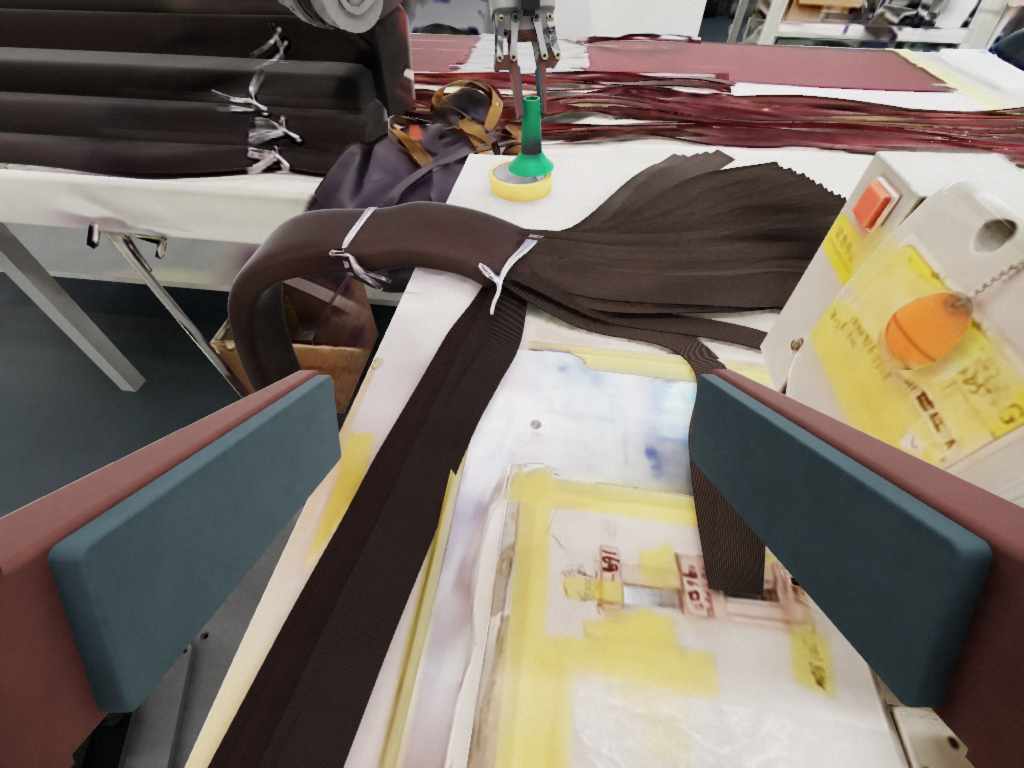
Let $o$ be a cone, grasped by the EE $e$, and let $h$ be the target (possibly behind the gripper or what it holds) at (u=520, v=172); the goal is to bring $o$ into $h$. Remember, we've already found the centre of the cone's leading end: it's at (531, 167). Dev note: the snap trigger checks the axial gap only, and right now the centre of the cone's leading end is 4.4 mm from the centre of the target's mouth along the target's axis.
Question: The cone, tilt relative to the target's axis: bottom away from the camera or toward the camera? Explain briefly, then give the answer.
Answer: If it were straight, the cone would be seen about 67° from end-on
It's seen about 69° from end-on
Its back end leans 69 - 67 = 2° away from the camera, so its bottom points toward the camera
Final answer: toward

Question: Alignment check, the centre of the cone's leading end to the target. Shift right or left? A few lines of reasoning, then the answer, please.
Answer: Bottom at (531, 167), target at (520, 172)
Gap along the axis ≈ 4.4 mm
Pushed straight in, it lands at (530, 170)
Its miss has a component of 10.9 px right
Scale that way ≈ 0.65 px/mm
Offset = 10.9 / 0.65 = 16.8 mm
Final answer: left

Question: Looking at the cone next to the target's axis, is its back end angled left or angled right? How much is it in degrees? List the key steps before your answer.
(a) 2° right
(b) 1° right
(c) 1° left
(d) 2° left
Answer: Bottom at (531, 167)
50 mm back along its center line: (531, 132)
If it were straight, that would be at (532, 132)
The difference has a component of 1.2 px left
At about 0.69 px/mm, that's 1.2 / 0.69 = 1.7 mm
Its back end leans asin(1.7 / 50) = 2° that way, so its bottom points right
Final answer: d
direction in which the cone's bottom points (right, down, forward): [0.03, 0.69, 0.73]
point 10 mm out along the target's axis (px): (520, 165)
